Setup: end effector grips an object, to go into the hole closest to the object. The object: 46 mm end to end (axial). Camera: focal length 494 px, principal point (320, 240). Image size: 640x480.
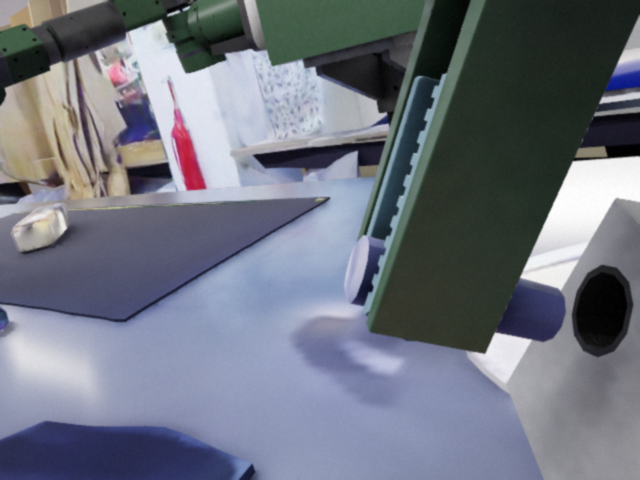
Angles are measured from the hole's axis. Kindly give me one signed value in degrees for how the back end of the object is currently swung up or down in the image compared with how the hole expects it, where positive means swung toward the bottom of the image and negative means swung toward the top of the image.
-4°
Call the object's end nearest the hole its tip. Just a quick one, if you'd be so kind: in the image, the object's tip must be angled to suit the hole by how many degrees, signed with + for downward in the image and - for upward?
-4°
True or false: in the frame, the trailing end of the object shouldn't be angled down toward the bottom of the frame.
False
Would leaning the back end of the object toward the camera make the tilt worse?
Yes
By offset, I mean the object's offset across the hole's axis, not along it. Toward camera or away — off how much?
3.9 mm toward the camera.
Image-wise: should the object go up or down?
Up
